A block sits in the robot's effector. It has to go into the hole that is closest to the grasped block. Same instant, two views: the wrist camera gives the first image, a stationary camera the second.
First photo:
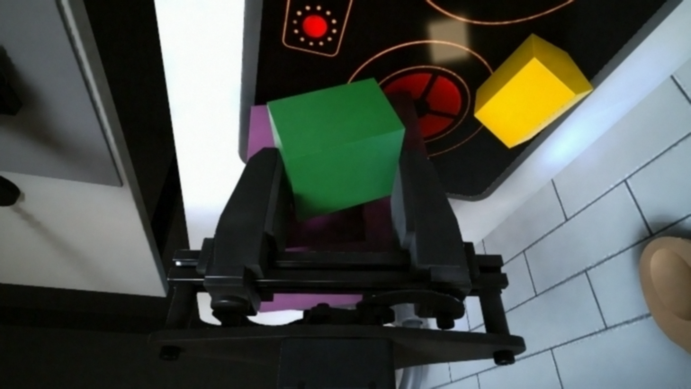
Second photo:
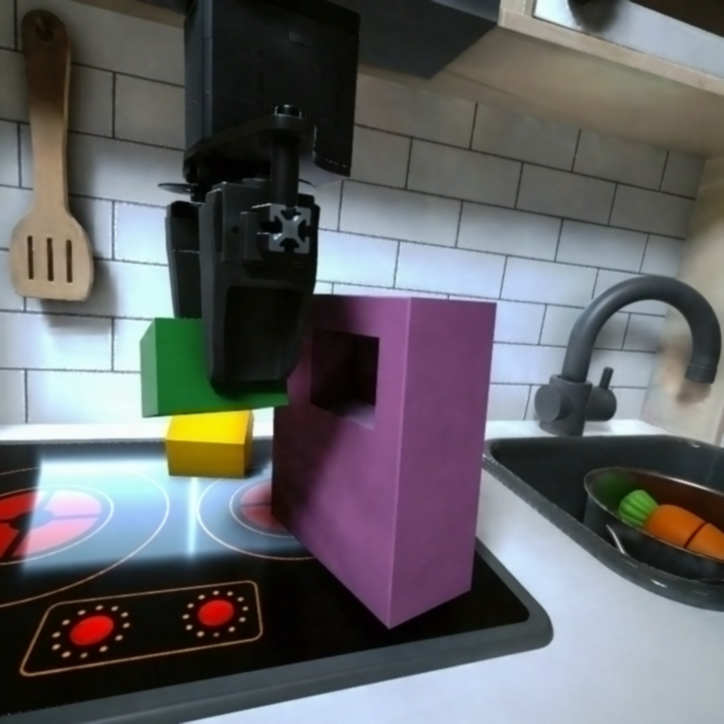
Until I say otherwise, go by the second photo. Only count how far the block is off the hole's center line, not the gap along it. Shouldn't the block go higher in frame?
No
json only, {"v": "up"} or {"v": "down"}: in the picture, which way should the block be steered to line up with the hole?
{"v": "down"}
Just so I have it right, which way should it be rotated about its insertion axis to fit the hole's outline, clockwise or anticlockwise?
Clockwise
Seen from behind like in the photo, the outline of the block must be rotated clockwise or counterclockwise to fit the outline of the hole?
clockwise
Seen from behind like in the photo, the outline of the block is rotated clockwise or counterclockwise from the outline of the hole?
counterclockwise
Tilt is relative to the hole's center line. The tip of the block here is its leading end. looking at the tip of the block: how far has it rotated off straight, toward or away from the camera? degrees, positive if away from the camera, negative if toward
-4°
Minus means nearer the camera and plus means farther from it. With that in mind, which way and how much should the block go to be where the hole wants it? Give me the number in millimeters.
-9 mm
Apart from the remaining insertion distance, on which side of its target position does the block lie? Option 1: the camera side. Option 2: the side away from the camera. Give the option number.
2
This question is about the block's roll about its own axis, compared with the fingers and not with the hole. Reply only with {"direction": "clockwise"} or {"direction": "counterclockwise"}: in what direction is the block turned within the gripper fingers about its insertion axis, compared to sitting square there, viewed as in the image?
{"direction": "counterclockwise"}
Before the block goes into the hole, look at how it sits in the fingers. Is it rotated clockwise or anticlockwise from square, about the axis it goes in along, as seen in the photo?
It's rotated anticlockwise from square.
